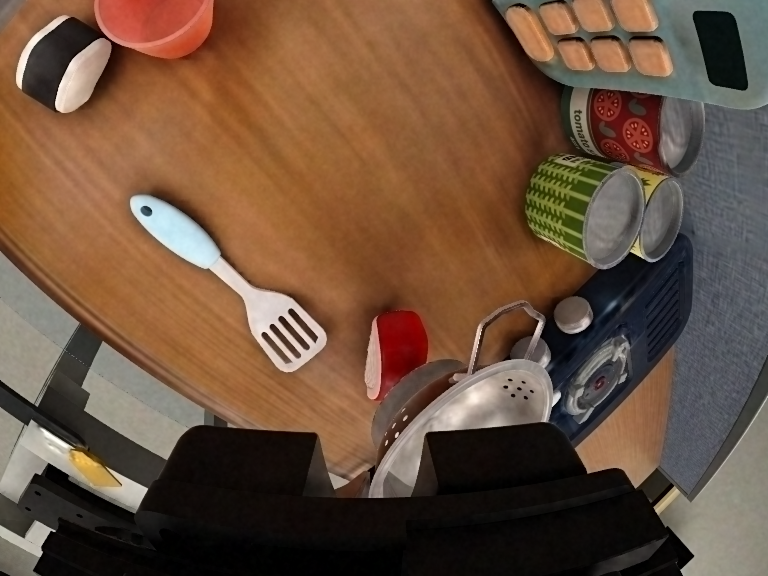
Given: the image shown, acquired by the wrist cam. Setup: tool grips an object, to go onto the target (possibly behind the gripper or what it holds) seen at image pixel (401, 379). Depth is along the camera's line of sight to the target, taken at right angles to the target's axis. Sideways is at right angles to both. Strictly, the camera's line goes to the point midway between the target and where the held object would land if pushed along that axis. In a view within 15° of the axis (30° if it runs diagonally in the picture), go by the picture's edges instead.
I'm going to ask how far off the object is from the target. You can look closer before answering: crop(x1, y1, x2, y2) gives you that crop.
crop(350, 330, 530, 510)
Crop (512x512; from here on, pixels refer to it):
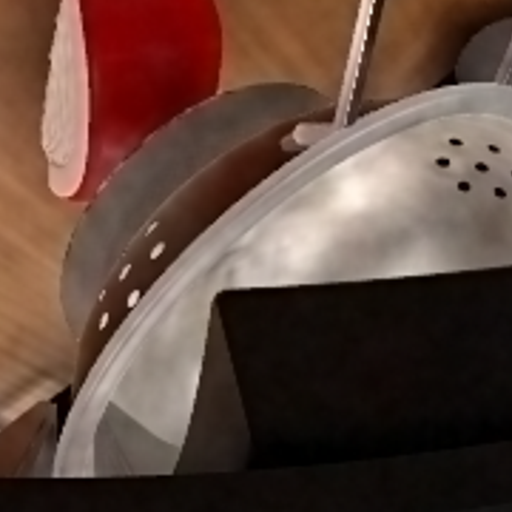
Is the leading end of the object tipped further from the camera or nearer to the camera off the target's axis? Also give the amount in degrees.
0.8° further
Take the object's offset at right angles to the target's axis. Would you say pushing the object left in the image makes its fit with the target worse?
No
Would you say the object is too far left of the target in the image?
No
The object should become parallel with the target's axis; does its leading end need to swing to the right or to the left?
Right
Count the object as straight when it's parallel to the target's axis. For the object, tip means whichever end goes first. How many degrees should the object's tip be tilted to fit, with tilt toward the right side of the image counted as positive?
9.3°
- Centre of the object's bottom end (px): (216,231)
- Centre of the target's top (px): (145,139)
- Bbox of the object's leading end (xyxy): [58, 80, 352, 362]
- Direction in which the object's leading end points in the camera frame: [-0.46, -0.33, 0.82]
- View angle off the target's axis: 46.2°
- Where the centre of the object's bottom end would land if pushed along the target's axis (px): (155,132)
